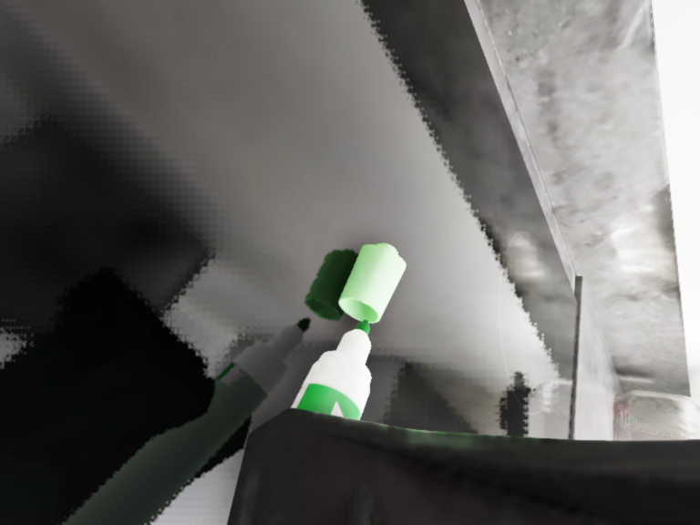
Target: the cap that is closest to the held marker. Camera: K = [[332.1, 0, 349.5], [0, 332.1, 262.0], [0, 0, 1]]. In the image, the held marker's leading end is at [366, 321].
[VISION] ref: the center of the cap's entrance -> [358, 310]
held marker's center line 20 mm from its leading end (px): [344, 371]
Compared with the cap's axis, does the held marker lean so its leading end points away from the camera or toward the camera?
away
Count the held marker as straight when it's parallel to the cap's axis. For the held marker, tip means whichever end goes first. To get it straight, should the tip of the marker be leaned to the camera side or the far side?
Lean it 15.6° to the camera side.
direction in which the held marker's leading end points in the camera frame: [0.35, -0.59, 0.73]
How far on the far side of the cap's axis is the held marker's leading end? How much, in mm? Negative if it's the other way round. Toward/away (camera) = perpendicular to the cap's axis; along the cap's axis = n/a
-3.4
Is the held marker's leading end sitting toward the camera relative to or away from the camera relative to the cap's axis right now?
toward
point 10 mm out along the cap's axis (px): [347, 335]
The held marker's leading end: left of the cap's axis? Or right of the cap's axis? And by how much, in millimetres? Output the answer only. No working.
3.7 mm right
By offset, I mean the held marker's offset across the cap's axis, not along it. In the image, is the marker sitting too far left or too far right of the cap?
Right
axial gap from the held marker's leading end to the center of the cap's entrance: 3.9 mm
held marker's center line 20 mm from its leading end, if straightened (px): [340, 377]
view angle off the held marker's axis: 51.0°
